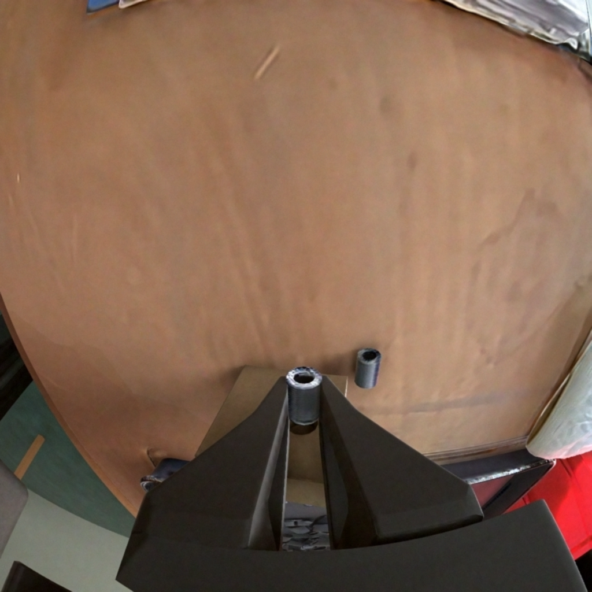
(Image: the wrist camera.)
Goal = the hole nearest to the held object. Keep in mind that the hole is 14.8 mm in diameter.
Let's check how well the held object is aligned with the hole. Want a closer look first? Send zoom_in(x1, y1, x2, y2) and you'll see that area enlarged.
zoom_in(250, 350, 400, 500)
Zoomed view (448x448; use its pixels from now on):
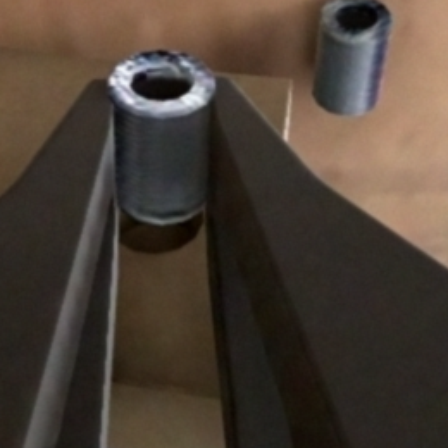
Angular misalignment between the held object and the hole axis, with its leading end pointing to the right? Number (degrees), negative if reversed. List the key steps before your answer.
Leading end at (161, 191)
10 mm back along its center line: (161, 134)
If it were straight, that would be at (158, 138)
The difference has a component of 3.2 px to the right
At about 8.28 px/mm, that's 3.2 / 8.28 = 0.4 mm
Its rear end leans asin(0.4 / 10) = 2° that way, so its leading end points to the left
So: -2
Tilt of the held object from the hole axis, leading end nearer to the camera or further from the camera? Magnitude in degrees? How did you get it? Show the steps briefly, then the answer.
Leading end at (161, 191)
10 mm back along its center line: (161, 134)
If it were straight, that would be at (158, 138)
The difference has a component of 4.4 px further from the camera
At about 5.88 px/mm, that's 4.4 / 5.88 = 0.7 mm
Its rear end leans asin(0.7 / 10) = 4° that way, so its leading end points nearer to the camera
So: 4° nearer
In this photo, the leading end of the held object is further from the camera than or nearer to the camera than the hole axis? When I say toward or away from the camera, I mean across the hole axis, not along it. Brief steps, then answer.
Leading end at (161, 191), hole at (154, 214)
Gap along the axis ≈ 16.1 mm
Pushed straight in, it lands at (165, 262)
Its miss has a component of 48.6 px nearer to the camera
Scale that way ≈ 5.37 px/mm
Offset = 48.6 / 5.37 = 9.1 mm
So: nearer
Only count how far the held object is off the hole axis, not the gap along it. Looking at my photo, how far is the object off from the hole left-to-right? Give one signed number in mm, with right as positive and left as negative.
+1.1 mm
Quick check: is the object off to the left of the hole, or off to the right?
It's off to the right.
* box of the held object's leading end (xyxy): [112, 157, 210, 227]
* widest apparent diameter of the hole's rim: 99 px
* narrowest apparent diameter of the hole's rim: 75 px
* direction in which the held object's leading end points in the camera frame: [0.02, 0.92, 0.39]
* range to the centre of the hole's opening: 13.6 cm
